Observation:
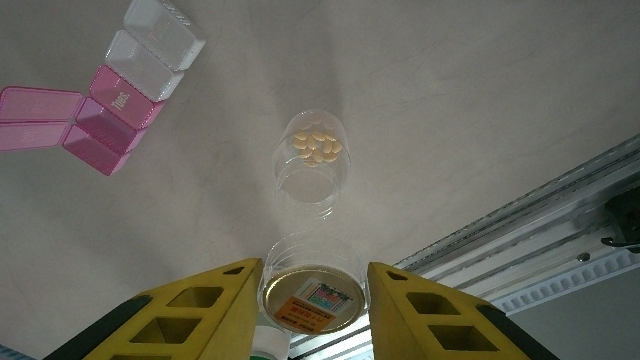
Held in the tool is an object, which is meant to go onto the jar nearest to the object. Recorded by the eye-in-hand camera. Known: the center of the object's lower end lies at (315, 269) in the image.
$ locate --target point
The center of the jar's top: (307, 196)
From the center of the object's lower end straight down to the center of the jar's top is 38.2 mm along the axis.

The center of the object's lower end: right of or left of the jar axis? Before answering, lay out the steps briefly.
Leading end at (315, 269), jar at (307, 196)
Gap along the axis ≈ 38.2 mm
Pushed straight on, it lands at (318, 212)
Its miss has a component of 13.4 px right
Scale that way ≈ 1.92 px/mm
Offset = 13.4 / 1.92 = 7.0 mm
Final answer: Right
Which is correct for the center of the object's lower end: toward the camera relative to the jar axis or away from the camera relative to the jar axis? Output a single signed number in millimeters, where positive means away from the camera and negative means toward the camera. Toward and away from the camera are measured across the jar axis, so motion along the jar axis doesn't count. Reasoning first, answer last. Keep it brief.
Leading end at (315, 269), jar at (307, 196)
Gap along the axis ≈ 38.2 mm
Pushed straight on, it lands at (318, 212)
Its miss has a component of 14.6 px away from the camera
Scale that way ≈ 1.6 px/mm
Offset = 14.6 / 1.6 = 9.1 mm
Final answer: +9.1
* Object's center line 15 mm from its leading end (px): (313, 304)
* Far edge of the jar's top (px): (304, 222)
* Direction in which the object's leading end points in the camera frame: [0.03, -0.45, 0.89]
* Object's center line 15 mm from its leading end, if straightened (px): (313, 305)
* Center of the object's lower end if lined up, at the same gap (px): (299, 251)
